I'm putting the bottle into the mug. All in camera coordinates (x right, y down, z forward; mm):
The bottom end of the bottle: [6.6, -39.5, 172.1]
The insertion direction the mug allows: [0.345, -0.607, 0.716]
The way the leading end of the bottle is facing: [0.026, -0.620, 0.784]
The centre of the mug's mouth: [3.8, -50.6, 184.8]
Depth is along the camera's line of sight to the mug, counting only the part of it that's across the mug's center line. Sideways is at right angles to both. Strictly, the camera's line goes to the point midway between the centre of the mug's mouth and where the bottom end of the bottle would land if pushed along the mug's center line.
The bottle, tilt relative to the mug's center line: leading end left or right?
Left
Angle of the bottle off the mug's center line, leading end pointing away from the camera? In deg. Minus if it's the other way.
12
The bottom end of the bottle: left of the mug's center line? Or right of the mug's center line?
Right
